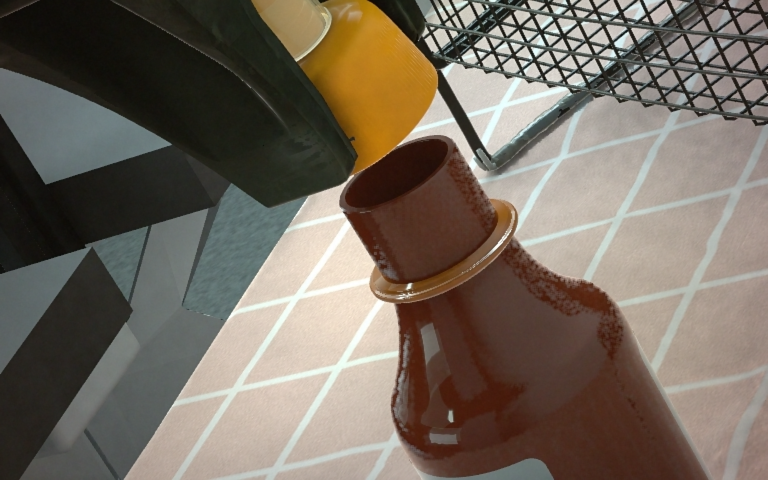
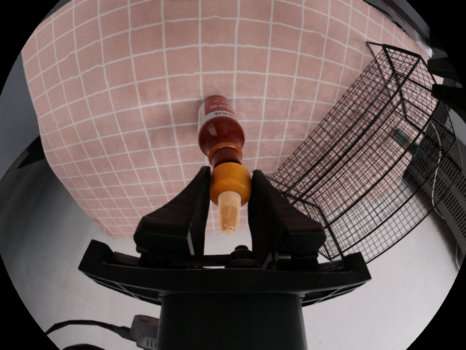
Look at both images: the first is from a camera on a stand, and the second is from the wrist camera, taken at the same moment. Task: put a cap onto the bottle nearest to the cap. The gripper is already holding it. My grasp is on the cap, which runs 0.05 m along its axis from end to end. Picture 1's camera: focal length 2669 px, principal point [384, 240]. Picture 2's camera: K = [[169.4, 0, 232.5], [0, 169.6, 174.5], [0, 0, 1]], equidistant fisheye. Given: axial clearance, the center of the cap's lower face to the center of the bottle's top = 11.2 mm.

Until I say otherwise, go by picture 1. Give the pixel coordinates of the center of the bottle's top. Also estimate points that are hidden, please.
[396, 172]
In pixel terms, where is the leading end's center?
[367, 123]
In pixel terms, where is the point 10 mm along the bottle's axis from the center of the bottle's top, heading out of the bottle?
[371, 129]
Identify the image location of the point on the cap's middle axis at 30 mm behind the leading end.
[272, 6]
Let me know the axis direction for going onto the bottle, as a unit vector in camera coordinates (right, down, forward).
[0.47, 0.80, 0.39]
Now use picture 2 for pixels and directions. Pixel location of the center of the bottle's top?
[227, 169]
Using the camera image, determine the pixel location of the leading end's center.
[230, 178]
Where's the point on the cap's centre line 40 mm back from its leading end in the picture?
[230, 220]
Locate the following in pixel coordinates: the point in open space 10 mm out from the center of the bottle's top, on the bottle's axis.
[229, 178]
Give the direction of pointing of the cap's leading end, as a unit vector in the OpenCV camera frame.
[-0.01, -0.62, 0.78]
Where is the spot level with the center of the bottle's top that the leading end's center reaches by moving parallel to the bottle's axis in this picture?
[228, 169]
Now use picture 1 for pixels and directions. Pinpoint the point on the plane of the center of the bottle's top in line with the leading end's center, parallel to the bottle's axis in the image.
[396, 171]
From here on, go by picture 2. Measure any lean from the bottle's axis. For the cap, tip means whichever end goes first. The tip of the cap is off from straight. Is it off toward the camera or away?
away
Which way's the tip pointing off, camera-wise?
Away from the camera.
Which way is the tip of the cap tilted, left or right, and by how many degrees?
Right, 8 degrees
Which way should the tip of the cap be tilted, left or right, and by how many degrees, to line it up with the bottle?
Left, 8 degrees
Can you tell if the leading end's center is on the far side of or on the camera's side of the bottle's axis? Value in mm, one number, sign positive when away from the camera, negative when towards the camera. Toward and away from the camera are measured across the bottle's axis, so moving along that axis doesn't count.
0
